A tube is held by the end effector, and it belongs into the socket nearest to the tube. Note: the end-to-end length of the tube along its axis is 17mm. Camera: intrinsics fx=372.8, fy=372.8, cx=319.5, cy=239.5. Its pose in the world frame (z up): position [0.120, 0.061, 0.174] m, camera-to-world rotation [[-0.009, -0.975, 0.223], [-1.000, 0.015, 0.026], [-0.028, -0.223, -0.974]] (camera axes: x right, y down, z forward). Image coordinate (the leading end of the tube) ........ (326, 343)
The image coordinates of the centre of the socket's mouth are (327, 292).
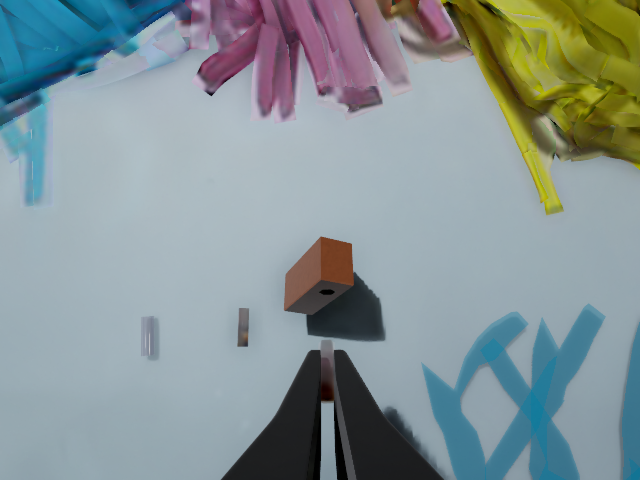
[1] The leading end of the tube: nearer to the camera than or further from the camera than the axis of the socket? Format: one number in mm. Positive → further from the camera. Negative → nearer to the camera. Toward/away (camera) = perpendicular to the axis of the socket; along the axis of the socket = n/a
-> -7.9

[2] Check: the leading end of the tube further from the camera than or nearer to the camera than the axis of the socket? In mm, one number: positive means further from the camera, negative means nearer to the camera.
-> -7.9

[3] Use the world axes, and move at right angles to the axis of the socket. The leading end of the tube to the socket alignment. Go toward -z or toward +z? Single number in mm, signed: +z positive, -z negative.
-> -7.6

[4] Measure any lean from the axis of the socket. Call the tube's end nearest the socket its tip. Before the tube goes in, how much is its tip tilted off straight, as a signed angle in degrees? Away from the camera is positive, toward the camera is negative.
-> +12.0°

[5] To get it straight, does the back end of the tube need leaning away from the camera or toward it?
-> Away from the camera

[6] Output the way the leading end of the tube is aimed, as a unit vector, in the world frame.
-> [0.88, 0.01, -0.48]

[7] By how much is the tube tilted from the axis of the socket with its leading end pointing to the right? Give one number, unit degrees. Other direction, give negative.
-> -0.4

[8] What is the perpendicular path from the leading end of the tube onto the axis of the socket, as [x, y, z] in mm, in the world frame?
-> [-2.3, -0.2, -7.6]

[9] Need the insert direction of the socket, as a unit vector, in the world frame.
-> [0.96, 0.00, -0.29]

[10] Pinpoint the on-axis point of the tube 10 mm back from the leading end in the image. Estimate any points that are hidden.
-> (327, 375)

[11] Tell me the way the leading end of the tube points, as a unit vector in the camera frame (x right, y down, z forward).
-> [0.00, -0.75, 0.66]

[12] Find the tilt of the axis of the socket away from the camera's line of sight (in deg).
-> 68.4

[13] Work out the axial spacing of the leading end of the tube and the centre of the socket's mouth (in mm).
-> 19.5

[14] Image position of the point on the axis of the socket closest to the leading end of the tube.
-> (327, 349)

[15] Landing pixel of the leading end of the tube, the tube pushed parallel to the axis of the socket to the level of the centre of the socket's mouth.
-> (326, 283)
